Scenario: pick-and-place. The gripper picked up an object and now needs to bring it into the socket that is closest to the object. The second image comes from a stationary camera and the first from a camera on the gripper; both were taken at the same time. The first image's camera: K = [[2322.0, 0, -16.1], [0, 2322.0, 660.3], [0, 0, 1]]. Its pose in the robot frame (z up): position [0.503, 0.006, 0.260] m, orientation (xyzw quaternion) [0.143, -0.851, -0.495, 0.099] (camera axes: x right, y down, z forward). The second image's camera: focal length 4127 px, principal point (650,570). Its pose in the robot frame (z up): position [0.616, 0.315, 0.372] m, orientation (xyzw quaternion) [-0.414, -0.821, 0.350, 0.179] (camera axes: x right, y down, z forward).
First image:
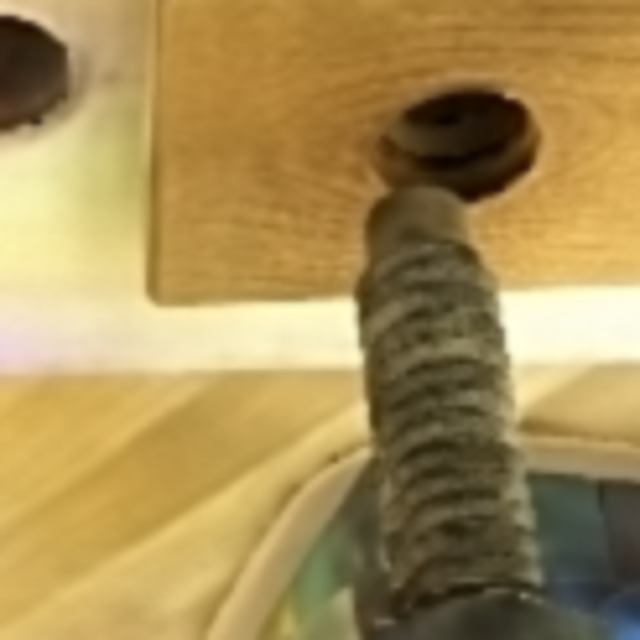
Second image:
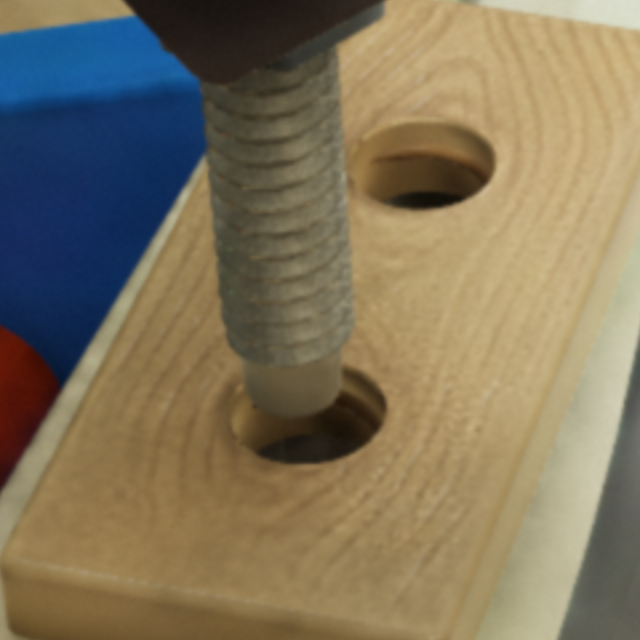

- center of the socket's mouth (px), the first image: (456,151)
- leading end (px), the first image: (414,214)
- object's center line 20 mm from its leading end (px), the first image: (441,415)
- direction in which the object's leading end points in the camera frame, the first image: [-0.01, -0.87, 0.49]
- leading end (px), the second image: (294,389)
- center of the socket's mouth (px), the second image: (306,411)
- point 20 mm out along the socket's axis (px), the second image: (294,234)
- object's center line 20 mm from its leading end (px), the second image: (279,210)
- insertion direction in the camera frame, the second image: [-0.01, 0.72, 0.69]
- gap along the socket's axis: 6.1 mm
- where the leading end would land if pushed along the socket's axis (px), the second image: (297,442)
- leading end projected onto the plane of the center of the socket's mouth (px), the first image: (406,157)
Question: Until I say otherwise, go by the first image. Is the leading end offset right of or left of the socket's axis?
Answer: left
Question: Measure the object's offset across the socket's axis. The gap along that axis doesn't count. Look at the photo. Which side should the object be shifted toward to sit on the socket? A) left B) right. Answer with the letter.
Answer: B
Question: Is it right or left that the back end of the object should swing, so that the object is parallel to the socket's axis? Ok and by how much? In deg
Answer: 1° right
